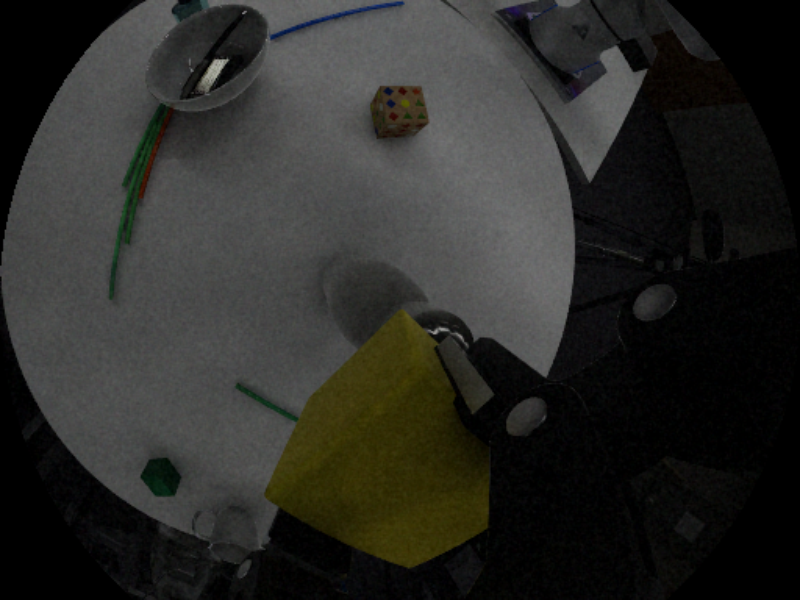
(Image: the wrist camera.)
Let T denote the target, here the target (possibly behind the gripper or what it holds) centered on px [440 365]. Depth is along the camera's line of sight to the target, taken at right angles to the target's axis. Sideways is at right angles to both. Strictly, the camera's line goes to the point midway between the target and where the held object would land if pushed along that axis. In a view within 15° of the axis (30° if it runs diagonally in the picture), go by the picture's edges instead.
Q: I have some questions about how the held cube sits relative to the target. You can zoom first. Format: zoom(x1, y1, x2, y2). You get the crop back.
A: zoom(250, 260, 590, 600)
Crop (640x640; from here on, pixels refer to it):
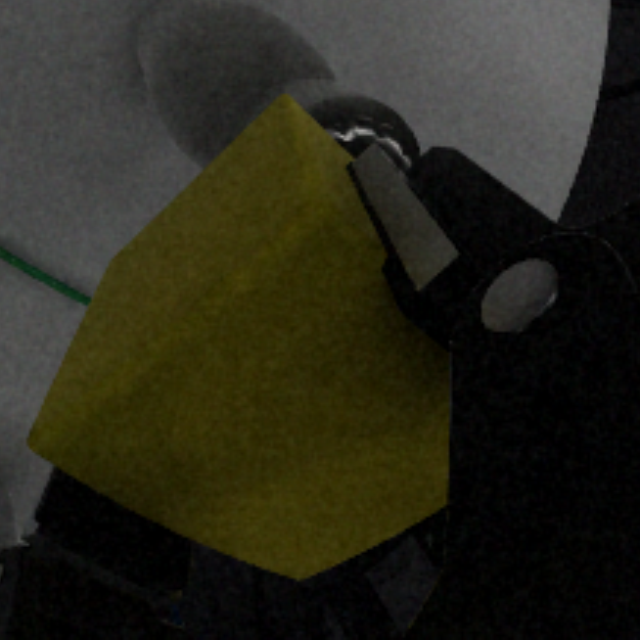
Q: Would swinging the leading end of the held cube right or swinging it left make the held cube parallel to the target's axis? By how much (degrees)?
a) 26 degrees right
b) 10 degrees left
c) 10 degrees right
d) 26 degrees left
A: b
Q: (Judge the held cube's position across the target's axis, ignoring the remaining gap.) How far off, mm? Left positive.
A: 21 mm
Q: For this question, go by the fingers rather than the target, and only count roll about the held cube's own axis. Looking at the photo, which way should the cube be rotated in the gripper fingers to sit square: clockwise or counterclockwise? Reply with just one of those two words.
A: clockwise
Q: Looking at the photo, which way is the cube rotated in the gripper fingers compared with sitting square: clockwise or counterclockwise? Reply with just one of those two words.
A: counterclockwise
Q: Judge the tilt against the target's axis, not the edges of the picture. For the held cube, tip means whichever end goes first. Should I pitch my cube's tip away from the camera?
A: No.
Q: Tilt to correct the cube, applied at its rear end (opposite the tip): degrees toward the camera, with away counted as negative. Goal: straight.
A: -11°
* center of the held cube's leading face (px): (282,263)
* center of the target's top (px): (358,199)
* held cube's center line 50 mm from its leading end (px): (308,464)
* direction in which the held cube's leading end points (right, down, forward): [-0.06, -0.16, 0.99]
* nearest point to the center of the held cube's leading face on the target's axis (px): (379,218)
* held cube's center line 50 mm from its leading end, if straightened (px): (411,453)
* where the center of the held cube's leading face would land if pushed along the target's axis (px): (267,239)
